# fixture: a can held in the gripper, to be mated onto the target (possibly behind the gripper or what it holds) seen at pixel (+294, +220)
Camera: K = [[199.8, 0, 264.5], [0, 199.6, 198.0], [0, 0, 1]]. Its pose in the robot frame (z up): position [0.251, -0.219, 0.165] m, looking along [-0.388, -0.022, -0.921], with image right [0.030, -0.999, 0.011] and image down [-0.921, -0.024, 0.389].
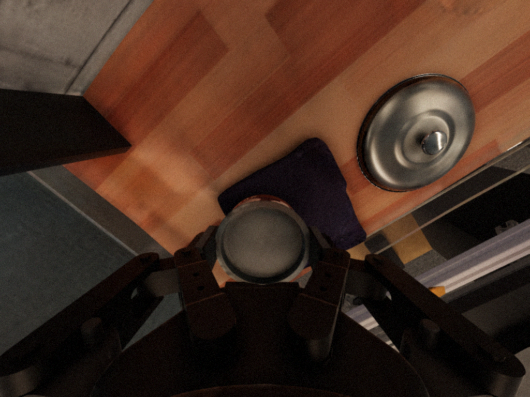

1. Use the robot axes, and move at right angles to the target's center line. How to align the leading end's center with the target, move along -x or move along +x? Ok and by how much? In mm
+x, 4.8 mm
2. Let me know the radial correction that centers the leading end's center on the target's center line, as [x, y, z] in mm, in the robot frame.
[4.8, -27.7, 0.0]
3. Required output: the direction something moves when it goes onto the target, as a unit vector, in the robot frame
[0.00, 0.00, -1.00]
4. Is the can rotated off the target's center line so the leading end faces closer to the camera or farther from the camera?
farther
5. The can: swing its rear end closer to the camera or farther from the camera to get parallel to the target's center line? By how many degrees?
farther, 8.5 degrees
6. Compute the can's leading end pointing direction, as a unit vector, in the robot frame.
[-0.15, -0.02, -0.99]
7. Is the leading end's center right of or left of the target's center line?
left
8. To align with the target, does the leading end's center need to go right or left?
right
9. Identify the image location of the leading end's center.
[263, 229]
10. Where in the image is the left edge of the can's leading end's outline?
[227, 234]
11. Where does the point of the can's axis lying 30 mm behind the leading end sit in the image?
[262, 246]
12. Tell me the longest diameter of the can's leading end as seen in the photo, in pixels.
73 px
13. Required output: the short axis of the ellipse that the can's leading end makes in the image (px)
67 px
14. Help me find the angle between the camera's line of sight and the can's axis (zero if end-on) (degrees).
23.3 degrees
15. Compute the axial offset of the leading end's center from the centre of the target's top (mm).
8.3 mm
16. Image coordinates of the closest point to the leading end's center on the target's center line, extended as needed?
[296, 225]
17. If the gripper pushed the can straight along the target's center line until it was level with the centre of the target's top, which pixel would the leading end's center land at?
[263, 224]
